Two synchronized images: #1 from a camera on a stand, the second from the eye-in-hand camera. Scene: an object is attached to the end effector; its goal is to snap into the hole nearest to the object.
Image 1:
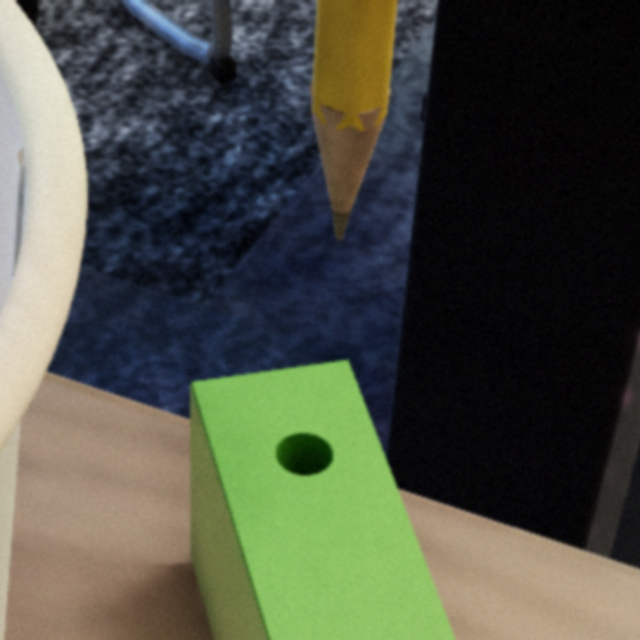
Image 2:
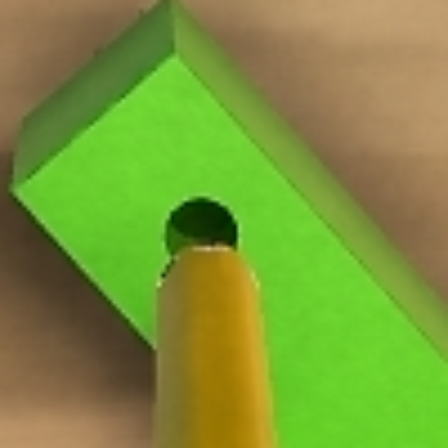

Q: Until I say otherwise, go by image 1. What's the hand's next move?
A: Move the object 2.0 mm to the left and 5.0 mm nearer to the camera. Then slide it straight in.
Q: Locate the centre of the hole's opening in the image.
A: (304, 454)
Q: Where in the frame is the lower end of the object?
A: (339, 238)
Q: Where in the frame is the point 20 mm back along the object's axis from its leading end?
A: (352, 66)
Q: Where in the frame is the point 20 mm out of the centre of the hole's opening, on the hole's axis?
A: (313, 318)
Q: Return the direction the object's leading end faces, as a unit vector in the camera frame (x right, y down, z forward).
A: [-0.10, 0.66, 0.74]
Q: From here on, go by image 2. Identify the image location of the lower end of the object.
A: (205, 244)
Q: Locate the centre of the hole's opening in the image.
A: (201, 234)
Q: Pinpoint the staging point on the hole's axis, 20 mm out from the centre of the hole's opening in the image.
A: (205, 292)
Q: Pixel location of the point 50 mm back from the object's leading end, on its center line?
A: (214, 415)
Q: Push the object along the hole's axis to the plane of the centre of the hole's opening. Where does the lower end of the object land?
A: (199, 172)
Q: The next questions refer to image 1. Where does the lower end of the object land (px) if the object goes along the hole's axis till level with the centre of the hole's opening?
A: (325, 422)
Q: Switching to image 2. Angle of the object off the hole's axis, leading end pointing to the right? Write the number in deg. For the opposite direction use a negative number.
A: 0
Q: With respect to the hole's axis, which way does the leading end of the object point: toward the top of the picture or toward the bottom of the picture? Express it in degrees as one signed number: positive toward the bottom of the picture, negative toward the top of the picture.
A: +1
